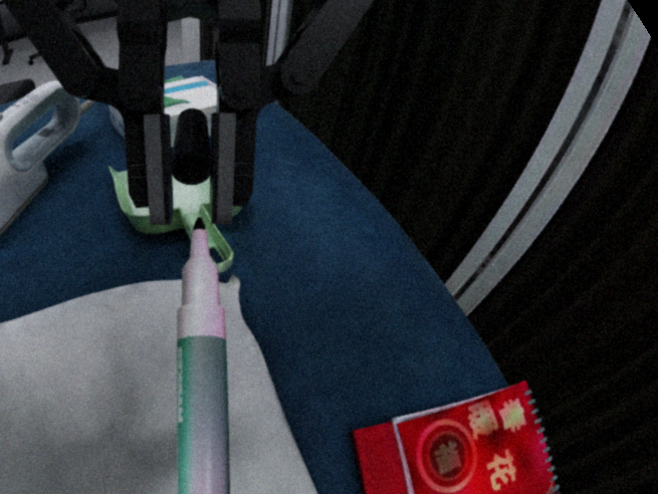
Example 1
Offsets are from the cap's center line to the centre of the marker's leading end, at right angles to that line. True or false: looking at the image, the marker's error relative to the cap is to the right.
True
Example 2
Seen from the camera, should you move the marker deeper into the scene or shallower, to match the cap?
Shallower
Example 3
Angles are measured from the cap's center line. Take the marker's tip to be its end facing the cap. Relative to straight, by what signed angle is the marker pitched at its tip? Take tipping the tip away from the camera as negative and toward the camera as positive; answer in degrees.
+14°
